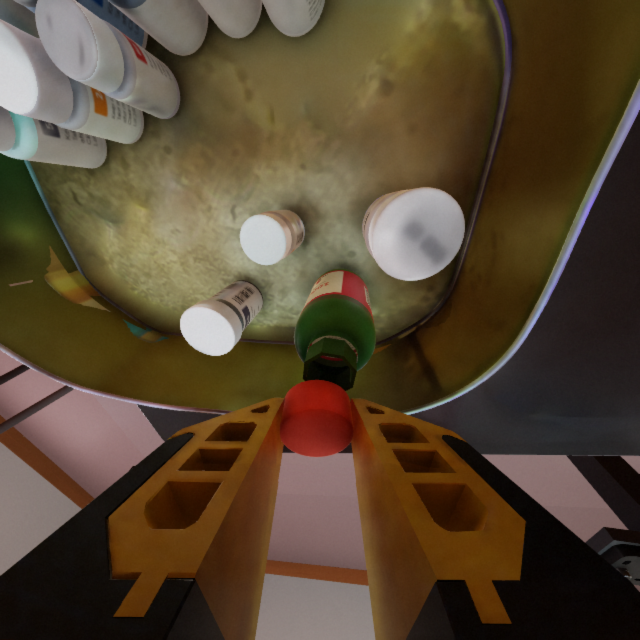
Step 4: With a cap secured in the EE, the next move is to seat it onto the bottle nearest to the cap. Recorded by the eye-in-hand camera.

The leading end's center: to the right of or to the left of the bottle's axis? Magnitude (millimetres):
left, 2.9 mm
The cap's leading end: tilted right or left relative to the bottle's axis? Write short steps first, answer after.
Leading end at (316, 403)
10 mm back along its center line: (316, 424)
If it were straight, that would be at (313, 424)
The difference has a component of 3.3 px right
At about 2.65 px/mm, that's 3.3 / 2.65 = 1.2 mm
Its tail end leans asin(1.2 / 10) = 7° that way, so its leading end points left
=> left
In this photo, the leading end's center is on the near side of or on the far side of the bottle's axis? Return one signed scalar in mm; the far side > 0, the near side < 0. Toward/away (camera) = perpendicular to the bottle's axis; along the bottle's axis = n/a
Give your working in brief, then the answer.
Leading end at (316, 403), bottle at (328, 375)
Gap along the axis ≈ 2.6 mm
Pushed straight on, it lands at (317, 398)
Its miss has a component of 25.1 px to the far side
Scale that way ≈ 1.81 px/mm
Offset = 25.1 / 1.81 = 13.9 mm
=> 13.9
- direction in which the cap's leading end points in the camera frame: [0.00, -0.48, 0.88]
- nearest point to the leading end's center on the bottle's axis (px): (328, 379)
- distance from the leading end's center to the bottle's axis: 14.2 mm
